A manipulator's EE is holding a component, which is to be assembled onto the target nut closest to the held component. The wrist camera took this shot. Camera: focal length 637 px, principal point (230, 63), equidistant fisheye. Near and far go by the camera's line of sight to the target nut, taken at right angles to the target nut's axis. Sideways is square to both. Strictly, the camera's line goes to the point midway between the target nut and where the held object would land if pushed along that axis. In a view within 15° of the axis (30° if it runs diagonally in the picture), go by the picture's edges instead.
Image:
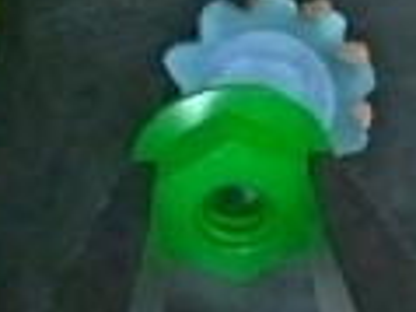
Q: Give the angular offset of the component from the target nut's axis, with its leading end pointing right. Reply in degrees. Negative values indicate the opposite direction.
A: -16
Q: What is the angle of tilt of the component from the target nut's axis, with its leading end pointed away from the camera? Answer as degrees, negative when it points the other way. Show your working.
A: Leading end at (233, 172)
10 mm back along its center line: (235, 209)
If it were straight, that would be at (222, 194)
The difference has a component of 9.7 px farther from the camera
At about 5.89 px/mm, that's 9.7 / 5.89 = 1.6 mm
Its tail end leans asin(1.6 / 10) = 9° that way, so its leading end points closer to the camera
So: -9
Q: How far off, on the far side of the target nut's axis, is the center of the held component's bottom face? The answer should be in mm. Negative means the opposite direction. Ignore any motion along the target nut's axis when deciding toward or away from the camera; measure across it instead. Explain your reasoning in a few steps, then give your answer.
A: Leading end at (233, 172), target nut at (258, 112)
Gap along the axis ≈ 37.1 mm
Pushed straight on, it lands at (259, 114)
Its miss has a component of 1.6 px farther from the camera
Scale that way ≈ 4.32 px/mm
Offset = 1.6 / 4.32 = 0.4 mm
So: 0.4
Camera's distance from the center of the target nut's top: 14.2 cm
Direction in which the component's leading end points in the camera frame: [-0.03, -0.44, 0.90]
